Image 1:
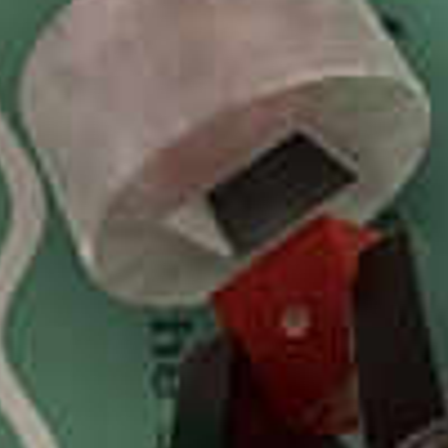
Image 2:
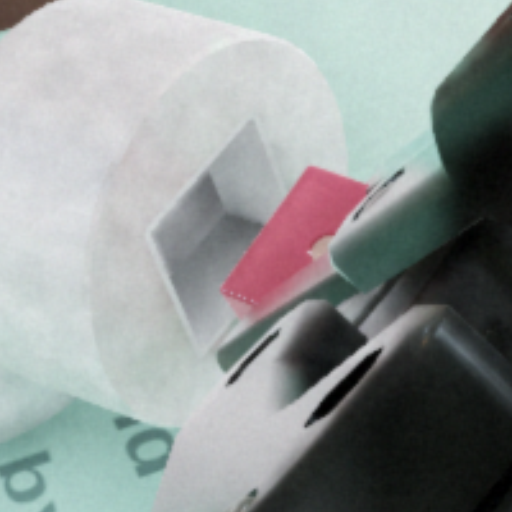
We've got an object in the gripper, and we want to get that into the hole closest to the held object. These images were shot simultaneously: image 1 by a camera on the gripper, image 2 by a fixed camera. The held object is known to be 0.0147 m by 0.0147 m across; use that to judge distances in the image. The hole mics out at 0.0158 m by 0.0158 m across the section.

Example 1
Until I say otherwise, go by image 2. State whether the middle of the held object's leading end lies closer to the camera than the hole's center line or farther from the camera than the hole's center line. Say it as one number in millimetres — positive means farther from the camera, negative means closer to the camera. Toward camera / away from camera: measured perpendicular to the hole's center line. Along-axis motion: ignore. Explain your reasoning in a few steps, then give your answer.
Image 2: leading end at (293, 271), hole at (226, 234)
Image 1: leading end at (305, 265), hole at (265, 199)
Let g be the gap along the axis, d the offset away from image 2's camera, and s the offset downward in image 2
s ≈ 1.3 mm
In image 2 it looks 6.8 mm out along the axis: 0.81 g + 0.59 d = 6.8
In image 1 it looks 0.3 mm across the axis (right is positive): 0.75 d - 0.66 s = 0.3
Solving: g = 7.3 mm, d = 1.5 mm
Final answer: 1.5
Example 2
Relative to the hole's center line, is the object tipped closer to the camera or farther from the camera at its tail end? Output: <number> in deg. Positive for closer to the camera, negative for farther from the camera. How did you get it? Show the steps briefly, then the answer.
If it were straight, the object would be seen about 56° from end-on
It's seen about 53° from end-on
Its tail end leans 56 - 53 = 3° closer to the camera, so its leading end points farther from the camera
Final answer: 3
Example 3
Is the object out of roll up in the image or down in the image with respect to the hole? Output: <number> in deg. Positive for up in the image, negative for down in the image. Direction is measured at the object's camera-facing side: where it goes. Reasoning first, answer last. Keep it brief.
Across its leading end, its midline runs from (248, 335) to (337, 208)
Matched to the hole, that would run from (243, 326) to (342, 217)
So it's rolled about 10° down in the image
Final answer: -10
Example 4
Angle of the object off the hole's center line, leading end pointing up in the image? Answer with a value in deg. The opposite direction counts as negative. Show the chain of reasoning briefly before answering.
Leading end at (293, 271)
10 mm back along its center line: (378, 302)
If it were straight, that would be at (382, 299)
The difference has a component of 4.1 px down in the image
At about 11.27 px/mm, that's 4.1 / 11.27 = 0.4 mm
Its tail end leans asin(0.4 / 10) = 2° that way, so its leading end points up in the image
Final answer: 2
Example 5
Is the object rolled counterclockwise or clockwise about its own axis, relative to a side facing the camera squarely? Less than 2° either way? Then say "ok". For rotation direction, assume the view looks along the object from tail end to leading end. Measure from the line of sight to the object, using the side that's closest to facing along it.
clockwise
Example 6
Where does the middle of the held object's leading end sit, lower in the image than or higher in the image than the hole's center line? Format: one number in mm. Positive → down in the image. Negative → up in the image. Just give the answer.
1.3
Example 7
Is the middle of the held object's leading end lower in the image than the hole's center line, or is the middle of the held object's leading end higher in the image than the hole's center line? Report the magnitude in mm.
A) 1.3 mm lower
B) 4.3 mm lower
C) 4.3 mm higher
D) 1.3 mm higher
A
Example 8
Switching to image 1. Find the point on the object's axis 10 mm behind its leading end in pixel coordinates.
(347, 353)
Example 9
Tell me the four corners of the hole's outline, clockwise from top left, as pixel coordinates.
(163, 222), (298, 128), (360, 178), (237, 262)
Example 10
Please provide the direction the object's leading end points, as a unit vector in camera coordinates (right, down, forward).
[-0.44, -0.73, 0.53]
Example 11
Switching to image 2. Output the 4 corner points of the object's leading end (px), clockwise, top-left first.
(307, 161), (366, 254), (279, 378), (215, 289)
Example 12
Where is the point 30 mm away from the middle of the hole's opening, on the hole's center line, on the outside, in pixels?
(498, 321)
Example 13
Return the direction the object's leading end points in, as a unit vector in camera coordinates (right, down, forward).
[-0.81, -0.26, 0.52]
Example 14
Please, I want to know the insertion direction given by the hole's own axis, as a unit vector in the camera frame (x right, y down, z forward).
[-0.84, -0.24, 0.48]
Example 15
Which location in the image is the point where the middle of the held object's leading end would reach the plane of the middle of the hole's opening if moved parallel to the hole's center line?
(232, 251)
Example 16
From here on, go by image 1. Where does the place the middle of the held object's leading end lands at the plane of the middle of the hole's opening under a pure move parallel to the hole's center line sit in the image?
(273, 206)
